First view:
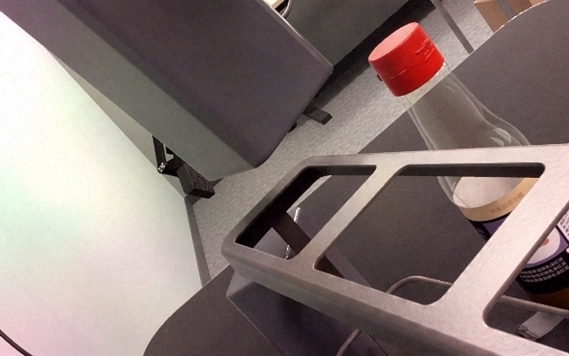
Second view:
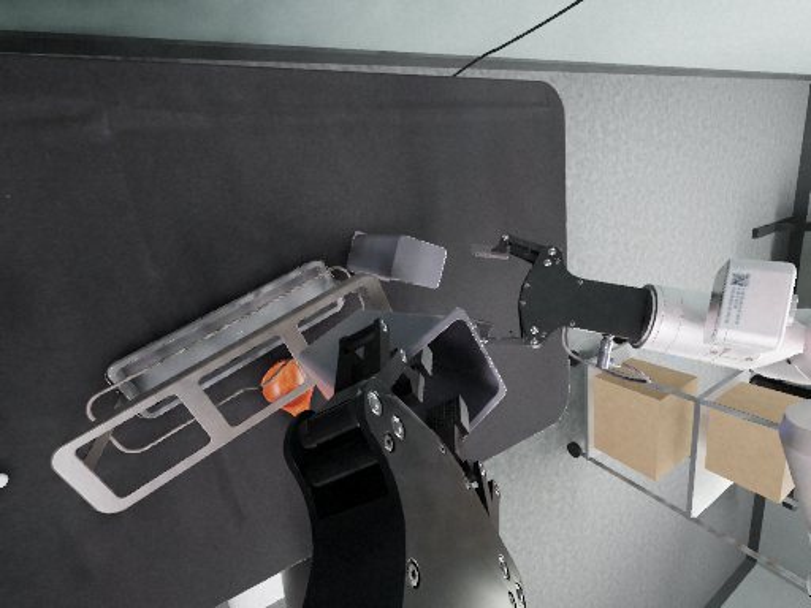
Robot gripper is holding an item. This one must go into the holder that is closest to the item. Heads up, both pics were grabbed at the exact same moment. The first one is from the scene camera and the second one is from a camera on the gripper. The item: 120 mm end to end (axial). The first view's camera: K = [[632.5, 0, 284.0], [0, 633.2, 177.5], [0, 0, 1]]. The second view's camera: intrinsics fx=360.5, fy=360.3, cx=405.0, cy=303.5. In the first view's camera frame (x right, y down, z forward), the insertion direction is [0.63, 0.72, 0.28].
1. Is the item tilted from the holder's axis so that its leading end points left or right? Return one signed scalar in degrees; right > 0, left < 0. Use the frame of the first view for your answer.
8
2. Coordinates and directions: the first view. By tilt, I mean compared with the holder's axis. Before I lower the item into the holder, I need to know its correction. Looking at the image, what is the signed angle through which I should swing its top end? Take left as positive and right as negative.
-8°
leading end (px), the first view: [267, 128]
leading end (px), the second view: [346, 353]
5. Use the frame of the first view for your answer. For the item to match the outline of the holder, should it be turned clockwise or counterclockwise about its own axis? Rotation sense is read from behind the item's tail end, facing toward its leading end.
clockwise
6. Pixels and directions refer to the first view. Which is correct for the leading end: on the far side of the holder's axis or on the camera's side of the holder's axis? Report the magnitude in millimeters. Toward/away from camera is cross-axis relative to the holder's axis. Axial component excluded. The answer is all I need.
camera's side, 11 mm
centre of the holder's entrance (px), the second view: [343, 327]
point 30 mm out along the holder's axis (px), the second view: [356, 335]
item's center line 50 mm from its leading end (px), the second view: [373, 366]
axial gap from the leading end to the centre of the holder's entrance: 33 mm
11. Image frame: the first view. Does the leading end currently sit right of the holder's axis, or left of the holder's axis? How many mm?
right, 10 mm
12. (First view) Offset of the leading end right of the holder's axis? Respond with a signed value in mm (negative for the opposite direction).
10
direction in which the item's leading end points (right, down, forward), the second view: [-0.47, -0.03, 0.88]
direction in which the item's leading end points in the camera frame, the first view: [0.73, 0.63, 0.26]
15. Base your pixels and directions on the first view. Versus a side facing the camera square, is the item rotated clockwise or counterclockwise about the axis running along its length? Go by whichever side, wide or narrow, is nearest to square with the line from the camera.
counterclockwise
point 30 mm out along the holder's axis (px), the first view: [248, 148]
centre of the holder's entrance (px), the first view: [299, 207]
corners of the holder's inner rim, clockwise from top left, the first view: [304, 165], [381, 165], [292, 262], [231, 242]
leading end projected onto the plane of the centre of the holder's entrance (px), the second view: [332, 342]
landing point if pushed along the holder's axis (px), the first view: [326, 197]
